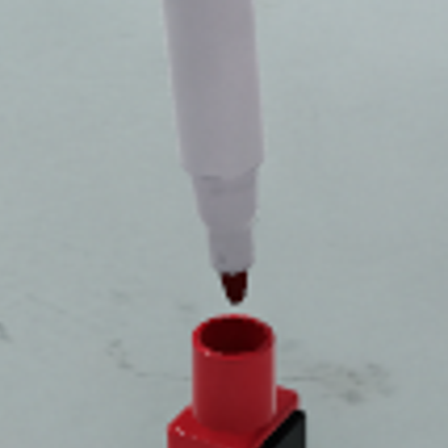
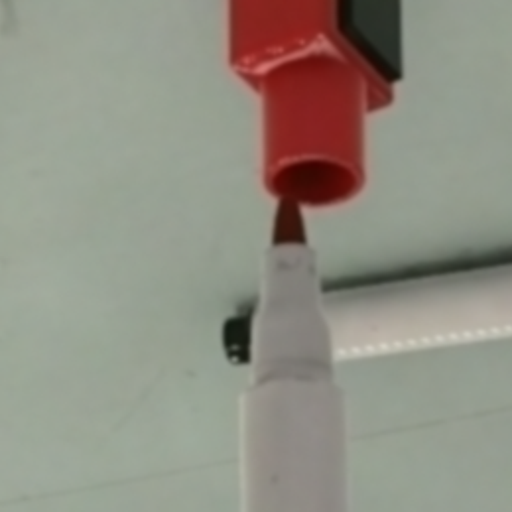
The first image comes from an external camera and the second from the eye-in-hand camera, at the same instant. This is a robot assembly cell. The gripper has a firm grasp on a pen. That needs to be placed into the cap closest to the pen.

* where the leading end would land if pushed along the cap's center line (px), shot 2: (287, 171)
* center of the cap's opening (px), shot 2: (314, 182)
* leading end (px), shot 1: (236, 301)
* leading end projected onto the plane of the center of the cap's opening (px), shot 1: (236, 321)

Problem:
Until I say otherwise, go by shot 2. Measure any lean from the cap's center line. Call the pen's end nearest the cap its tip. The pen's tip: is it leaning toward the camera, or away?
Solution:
toward
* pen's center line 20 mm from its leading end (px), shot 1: (221, 142)

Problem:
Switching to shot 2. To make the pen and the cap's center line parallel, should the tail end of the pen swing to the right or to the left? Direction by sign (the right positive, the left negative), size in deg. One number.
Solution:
-1
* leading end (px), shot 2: (288, 198)
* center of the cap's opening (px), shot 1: (233, 336)
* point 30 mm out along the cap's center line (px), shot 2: (319, 497)
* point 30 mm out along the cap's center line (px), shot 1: (229, 83)
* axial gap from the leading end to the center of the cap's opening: 2.7 mm
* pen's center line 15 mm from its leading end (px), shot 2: (292, 361)

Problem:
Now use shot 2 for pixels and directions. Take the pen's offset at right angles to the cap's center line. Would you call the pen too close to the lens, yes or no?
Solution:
Yes

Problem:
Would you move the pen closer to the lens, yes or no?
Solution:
No
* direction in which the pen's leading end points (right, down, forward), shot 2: [-0.03, -0.97, 0.22]
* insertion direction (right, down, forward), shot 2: [-0.01, -0.95, 0.31]
